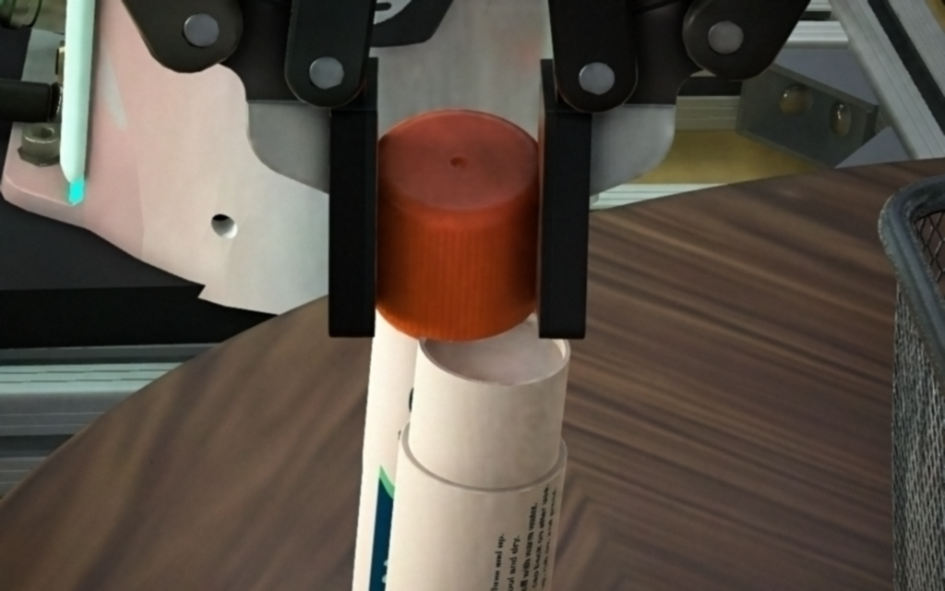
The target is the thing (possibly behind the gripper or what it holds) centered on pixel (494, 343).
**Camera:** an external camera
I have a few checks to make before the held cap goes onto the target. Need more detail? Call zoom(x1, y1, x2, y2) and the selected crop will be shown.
zoom(250, 90, 720, 560)
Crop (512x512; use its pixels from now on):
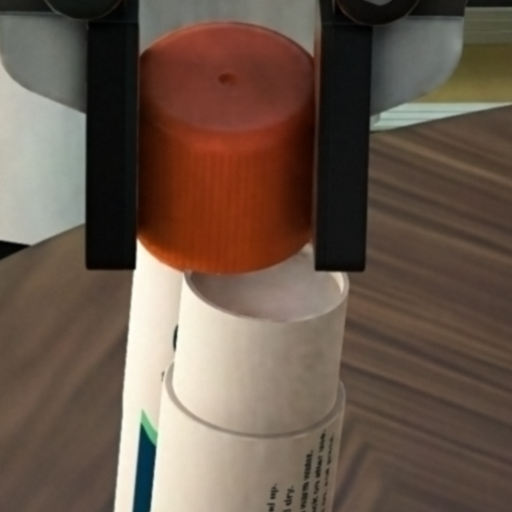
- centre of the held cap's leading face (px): (222, 209)
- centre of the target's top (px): (266, 276)
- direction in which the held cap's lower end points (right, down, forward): [-0.03, 0.74, 0.67]
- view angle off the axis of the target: 58.6°
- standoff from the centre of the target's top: 10.2 mm
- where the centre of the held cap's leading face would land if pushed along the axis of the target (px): (216, 270)
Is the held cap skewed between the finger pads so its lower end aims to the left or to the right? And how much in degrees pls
0.6° left
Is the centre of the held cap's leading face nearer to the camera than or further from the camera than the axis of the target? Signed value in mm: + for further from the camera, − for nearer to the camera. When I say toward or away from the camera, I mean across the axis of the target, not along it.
+0.3
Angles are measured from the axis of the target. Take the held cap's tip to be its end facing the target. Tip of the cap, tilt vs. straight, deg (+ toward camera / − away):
-11.3°
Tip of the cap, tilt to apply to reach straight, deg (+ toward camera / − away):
11.3°
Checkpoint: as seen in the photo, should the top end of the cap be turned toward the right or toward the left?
right
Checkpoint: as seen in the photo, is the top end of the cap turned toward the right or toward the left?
left
